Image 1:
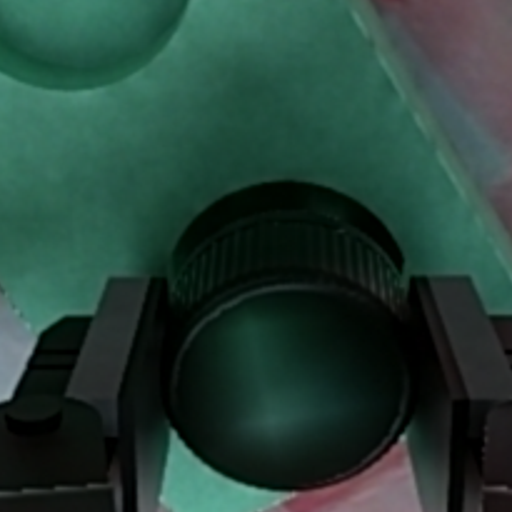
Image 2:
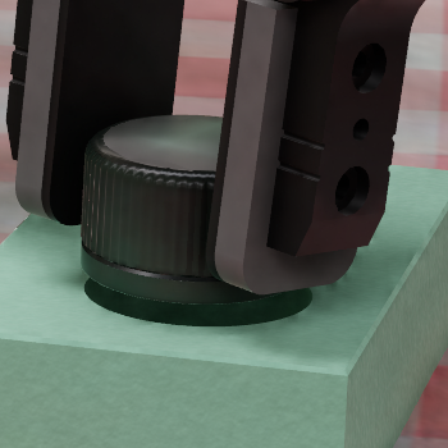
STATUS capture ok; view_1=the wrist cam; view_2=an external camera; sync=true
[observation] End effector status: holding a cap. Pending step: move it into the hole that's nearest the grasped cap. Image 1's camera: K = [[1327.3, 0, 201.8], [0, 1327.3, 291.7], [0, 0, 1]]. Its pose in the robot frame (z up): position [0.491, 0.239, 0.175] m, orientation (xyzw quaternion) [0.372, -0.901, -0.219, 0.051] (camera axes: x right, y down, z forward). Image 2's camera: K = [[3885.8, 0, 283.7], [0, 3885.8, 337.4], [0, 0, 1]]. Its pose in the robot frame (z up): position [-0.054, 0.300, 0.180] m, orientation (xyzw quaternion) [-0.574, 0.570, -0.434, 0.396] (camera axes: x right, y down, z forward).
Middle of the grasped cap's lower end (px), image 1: [288, 319]
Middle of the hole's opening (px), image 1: [286, 294]
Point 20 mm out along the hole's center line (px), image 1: [283, 372]
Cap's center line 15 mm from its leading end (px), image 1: [289, 380]
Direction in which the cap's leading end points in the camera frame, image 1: [0.05, -0.45, 0.89]
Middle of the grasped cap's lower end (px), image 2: [192, 268]
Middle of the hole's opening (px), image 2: [198, 291]
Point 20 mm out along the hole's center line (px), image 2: [204, 146]
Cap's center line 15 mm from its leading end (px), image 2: [197, 160]
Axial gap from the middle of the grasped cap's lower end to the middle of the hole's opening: 3.6 mm
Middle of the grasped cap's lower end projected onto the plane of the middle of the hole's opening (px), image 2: [191, 294]
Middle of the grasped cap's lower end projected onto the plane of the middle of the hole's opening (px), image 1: [288, 306]
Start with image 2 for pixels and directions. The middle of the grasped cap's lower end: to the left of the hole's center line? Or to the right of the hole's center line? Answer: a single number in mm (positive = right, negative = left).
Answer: -1.0
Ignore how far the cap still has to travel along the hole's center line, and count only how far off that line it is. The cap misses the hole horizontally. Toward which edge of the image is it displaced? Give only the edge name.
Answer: left
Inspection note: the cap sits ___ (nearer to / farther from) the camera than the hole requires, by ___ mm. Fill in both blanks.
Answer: Nearer to, 1.4 mm
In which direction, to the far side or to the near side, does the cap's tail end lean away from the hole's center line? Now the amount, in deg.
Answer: Near side, 1 degree
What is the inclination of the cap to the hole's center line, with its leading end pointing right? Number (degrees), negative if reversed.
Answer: 0
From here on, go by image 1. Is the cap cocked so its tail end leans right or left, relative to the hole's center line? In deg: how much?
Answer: Right, 1 degree
